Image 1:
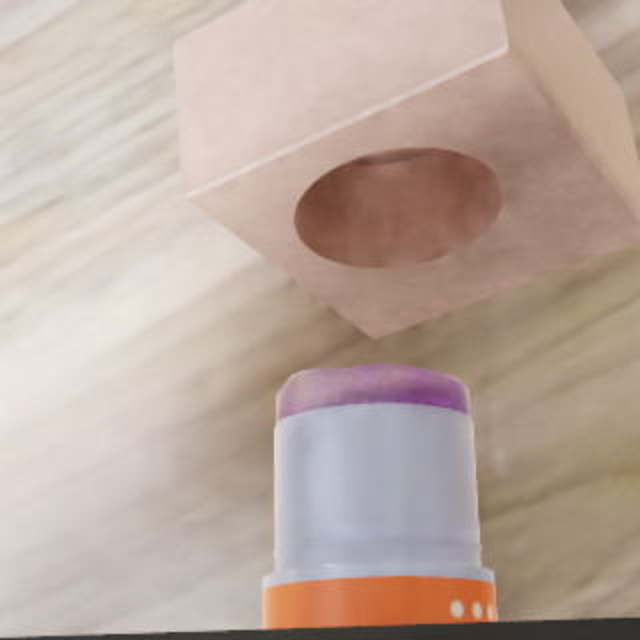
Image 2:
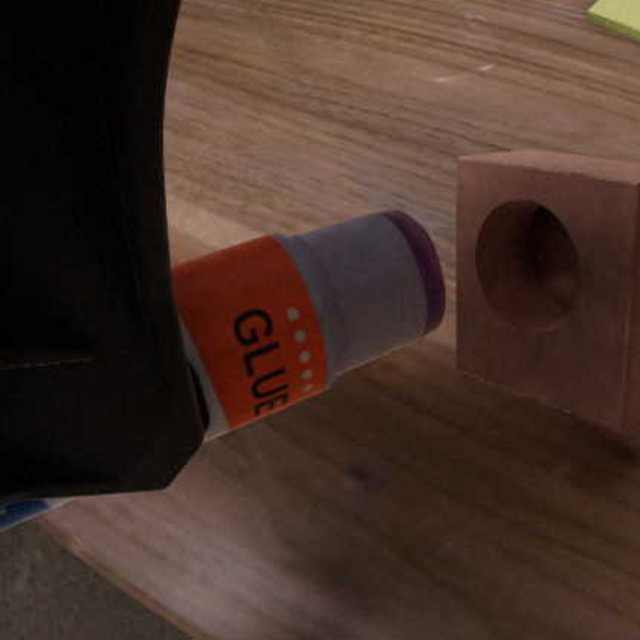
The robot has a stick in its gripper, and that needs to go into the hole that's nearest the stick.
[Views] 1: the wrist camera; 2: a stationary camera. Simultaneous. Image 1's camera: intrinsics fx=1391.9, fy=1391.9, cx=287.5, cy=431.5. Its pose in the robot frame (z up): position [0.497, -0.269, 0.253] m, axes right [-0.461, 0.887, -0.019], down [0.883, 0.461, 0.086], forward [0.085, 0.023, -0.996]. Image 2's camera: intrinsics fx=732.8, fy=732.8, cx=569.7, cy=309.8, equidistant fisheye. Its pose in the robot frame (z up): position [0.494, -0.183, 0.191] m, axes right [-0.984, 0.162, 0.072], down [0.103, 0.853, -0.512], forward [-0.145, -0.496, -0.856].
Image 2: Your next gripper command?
Tilt the stick's back end 4 deg toward the top of the picture and 12 deg toward the viewer, pivoting on its leading end. Move the stick 5 mm toward the bottom of the picture and 4 mm toward the viewer. Then guide it straight in.
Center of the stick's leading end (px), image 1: [370, 381]
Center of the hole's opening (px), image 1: [398, 211]
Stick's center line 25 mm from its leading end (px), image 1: [377, 584]
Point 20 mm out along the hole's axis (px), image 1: [417, 346]
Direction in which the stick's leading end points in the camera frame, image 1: [-0.02, -0.98, 0.22]
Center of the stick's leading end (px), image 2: [416, 268]
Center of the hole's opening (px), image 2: [524, 266]
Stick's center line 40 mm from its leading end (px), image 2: [209, 344]
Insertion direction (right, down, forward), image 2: [0.60, -0.23, 0.77]
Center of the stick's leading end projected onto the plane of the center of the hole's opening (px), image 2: [505, 245]
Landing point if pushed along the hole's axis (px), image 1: [350, 215]
